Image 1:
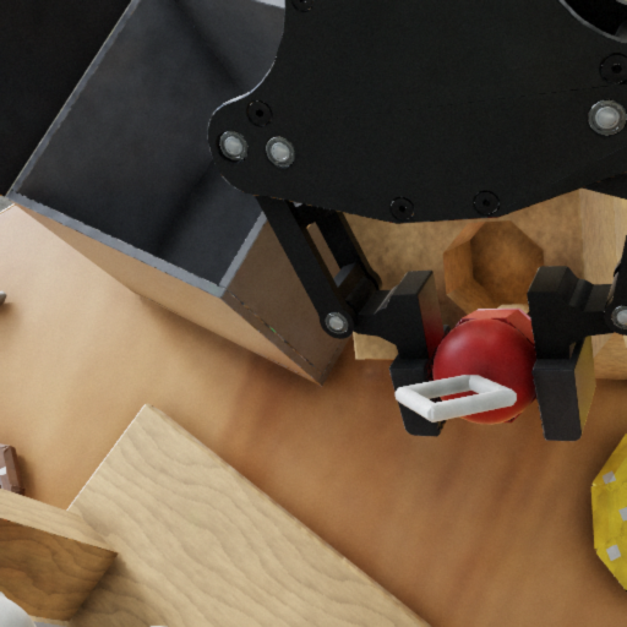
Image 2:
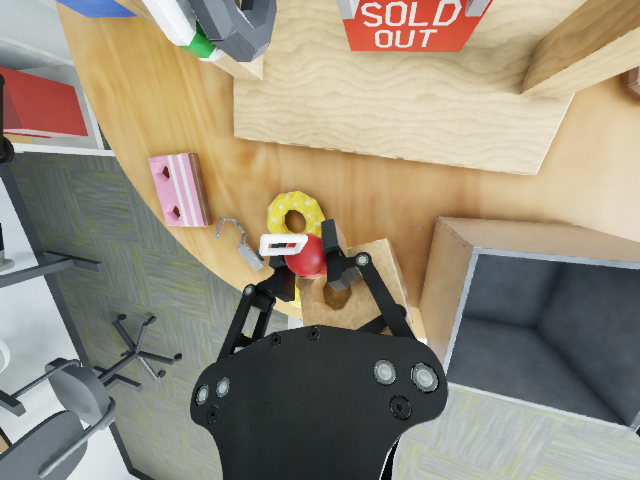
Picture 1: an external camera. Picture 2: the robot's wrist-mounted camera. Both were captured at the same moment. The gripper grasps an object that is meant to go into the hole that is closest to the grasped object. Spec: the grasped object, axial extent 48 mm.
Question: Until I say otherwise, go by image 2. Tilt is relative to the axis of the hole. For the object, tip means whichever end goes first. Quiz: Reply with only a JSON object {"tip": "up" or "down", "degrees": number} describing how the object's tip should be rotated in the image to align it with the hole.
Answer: {"tip": "down", "degrees": 4}

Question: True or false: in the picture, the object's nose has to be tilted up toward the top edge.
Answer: False

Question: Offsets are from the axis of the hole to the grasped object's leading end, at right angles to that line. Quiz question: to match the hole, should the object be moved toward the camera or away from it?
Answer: Toward it

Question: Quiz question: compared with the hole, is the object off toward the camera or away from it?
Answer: Away from it

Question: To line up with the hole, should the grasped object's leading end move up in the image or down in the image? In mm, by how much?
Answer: Down, 12.4 mm

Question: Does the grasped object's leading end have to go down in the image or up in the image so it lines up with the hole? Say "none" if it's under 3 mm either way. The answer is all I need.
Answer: Down

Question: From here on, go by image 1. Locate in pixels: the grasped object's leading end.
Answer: (502, 358)

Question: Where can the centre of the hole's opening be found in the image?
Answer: (493, 272)

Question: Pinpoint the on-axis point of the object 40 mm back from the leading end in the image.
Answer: (446, 402)

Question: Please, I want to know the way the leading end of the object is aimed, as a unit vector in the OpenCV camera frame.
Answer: [0.43, -0.16, 0.89]

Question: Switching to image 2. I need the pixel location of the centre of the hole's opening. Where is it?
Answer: (330, 289)

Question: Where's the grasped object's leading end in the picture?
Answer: (316, 258)

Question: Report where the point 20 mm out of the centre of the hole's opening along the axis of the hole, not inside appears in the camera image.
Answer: (317, 285)

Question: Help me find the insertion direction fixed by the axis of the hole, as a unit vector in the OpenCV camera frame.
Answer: [0.36, 0.30, 0.88]

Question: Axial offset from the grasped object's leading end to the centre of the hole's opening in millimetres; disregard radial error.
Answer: 7.5 mm

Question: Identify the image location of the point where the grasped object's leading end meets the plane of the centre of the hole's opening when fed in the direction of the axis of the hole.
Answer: (320, 261)

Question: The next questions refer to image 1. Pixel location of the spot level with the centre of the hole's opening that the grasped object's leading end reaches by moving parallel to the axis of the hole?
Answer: (512, 349)
